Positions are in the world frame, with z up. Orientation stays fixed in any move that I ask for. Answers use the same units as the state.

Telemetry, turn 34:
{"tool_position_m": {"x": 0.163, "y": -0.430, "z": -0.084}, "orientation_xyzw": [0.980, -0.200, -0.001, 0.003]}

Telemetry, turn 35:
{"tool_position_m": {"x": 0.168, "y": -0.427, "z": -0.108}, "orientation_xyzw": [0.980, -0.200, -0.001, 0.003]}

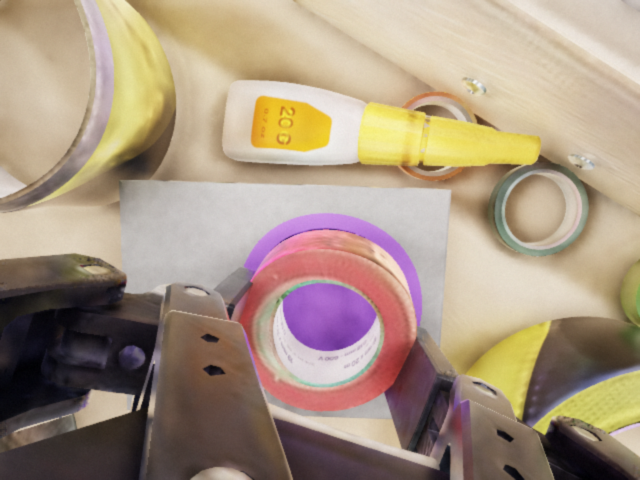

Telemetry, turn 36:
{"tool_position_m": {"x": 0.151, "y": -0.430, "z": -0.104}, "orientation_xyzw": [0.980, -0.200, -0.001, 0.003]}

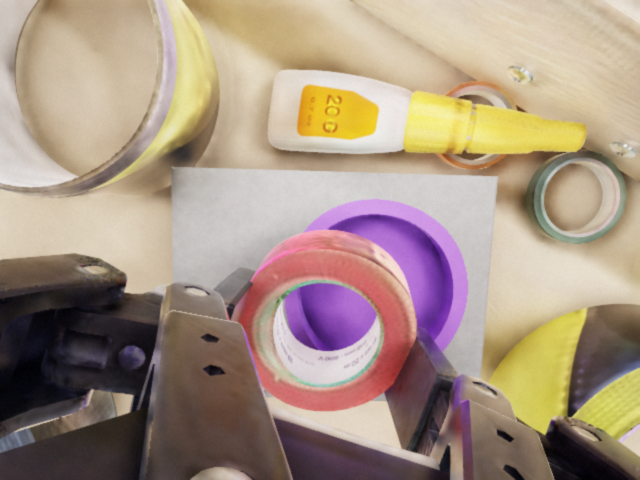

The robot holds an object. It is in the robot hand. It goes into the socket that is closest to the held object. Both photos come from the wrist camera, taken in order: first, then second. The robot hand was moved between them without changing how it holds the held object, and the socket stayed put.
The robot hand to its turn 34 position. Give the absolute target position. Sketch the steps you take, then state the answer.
Now at {"x": 0.151, "y": -0.430, "z": -0.104}
Move by {"x": 0.012, "y": 0.000, "z": 0.020}
x: 0.151 + 0.012 = 0.163
y: -0.430 + 0.000 = -0.430
z: -0.104 + 0.020 = -0.084
Answer: {"x": 0.163, "y": -0.430, "z": -0.084}
